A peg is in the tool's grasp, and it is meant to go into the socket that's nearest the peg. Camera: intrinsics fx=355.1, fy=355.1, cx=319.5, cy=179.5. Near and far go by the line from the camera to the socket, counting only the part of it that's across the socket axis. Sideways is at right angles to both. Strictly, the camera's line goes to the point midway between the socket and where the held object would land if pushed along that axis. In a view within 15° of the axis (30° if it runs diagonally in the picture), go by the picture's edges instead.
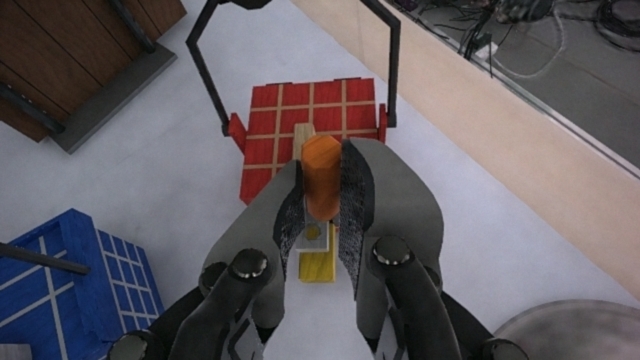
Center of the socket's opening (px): (311, 231)
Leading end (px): (324, 219)
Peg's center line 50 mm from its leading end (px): (321, 164)
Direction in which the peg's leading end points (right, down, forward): [0.02, 0.47, 0.88]
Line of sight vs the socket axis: 19 degrees
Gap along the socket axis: 16.6 mm
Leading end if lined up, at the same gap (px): (306, 221)
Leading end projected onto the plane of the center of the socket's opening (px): (327, 230)
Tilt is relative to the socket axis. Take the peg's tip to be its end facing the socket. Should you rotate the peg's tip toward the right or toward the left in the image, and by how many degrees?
Toward the right, 7°
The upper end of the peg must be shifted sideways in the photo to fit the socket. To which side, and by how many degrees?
Left, 7°
